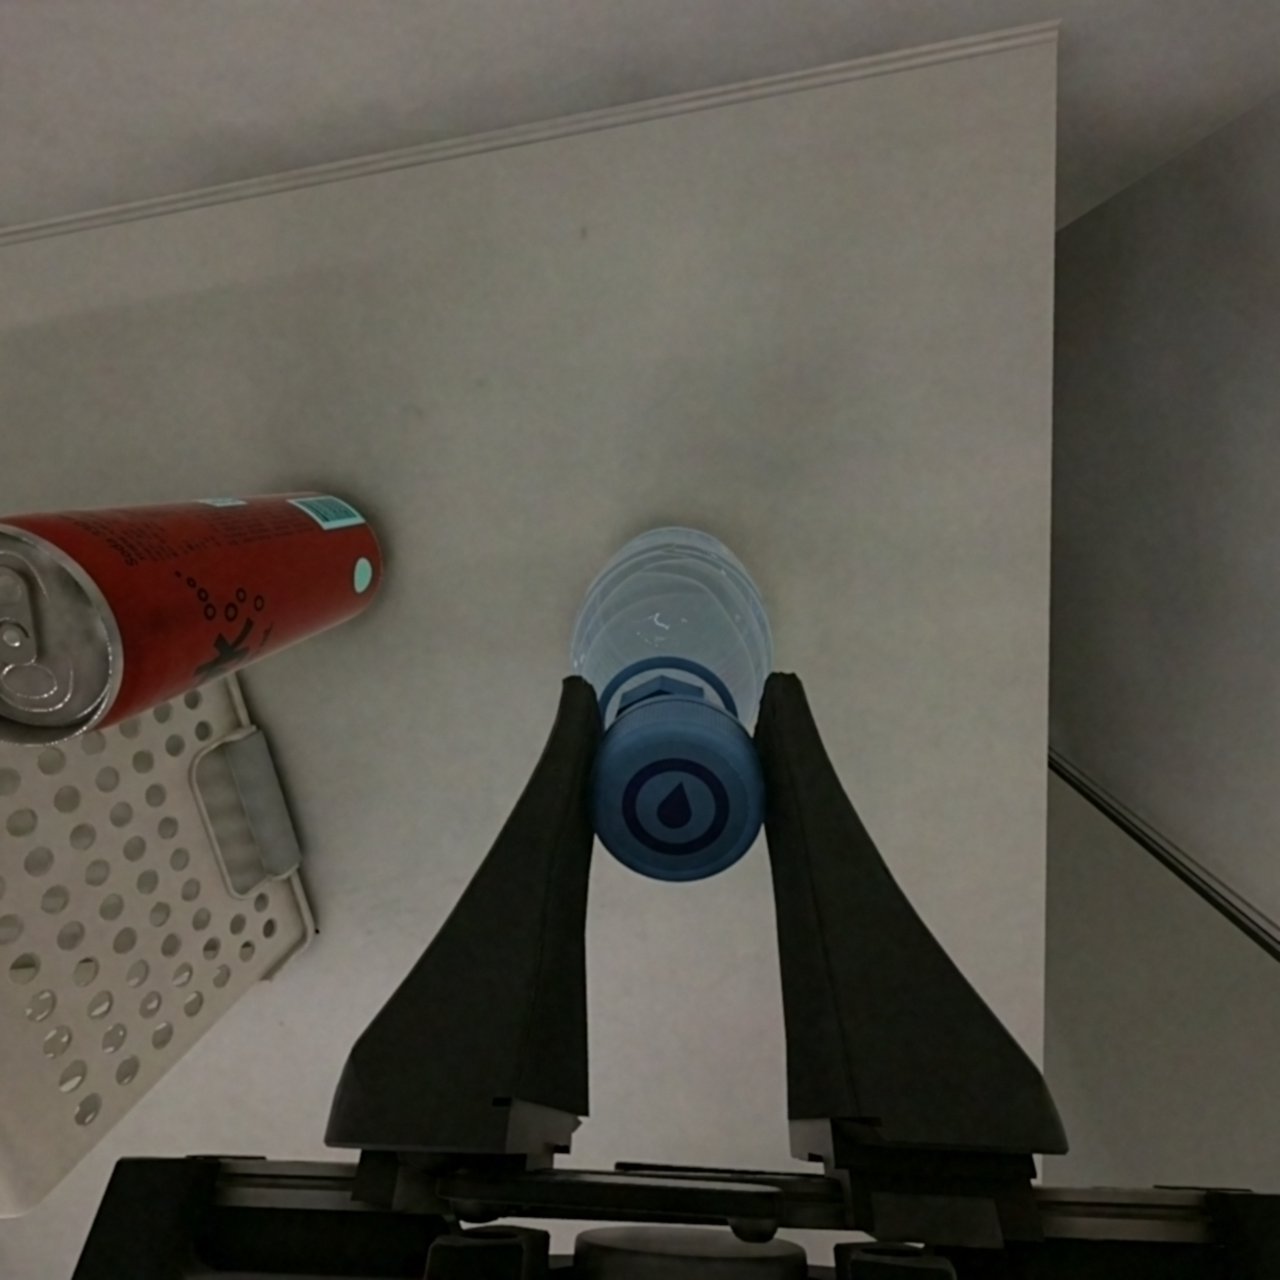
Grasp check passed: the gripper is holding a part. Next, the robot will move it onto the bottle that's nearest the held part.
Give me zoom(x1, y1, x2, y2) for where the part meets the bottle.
zoom(510, 710, 820, 1020)
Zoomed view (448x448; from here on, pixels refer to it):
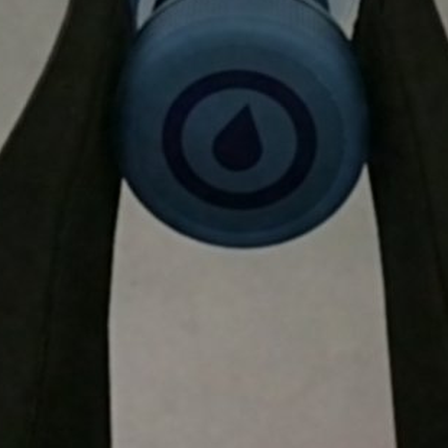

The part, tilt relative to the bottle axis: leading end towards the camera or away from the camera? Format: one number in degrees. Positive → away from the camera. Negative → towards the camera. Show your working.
If it were straight, the part would be seen about 26° from end-on
It's seen about 26° from end-on
Its tail end leans 26 - 26 = 0°
Final answer: 0

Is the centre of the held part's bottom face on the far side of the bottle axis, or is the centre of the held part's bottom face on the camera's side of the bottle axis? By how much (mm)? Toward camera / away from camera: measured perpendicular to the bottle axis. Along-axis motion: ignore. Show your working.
Leading end at [241, 90], bottle at [223, 53]
Gap along the axis ≈ 15.0 mm
Pushed straight on, it lands at [242, 44]
Its miss has a component of 10.2 px towards the camera
Scale that way ≈ 6.37 px/mm
Offset = 10.2 / 6.37 = 1.6 mm
Final answer: Camera's side, 1.6 mm

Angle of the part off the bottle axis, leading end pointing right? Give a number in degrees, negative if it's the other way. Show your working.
Leading end at [241, 90]
10 mm back along its center line: [239, 127]
If it were straight, that would be at [239, 127]
The difference has a component of 0.0 px left
At about 8.34 px/mm, that's 0.0 / 8.34 = 0.0 mm
Its tail end leans asin(0.0 / 10) = 0° that way
Final answer: 0

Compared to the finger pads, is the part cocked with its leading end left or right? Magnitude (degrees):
0 deg
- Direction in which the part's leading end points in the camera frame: [0.07, -0.25, 0.96]
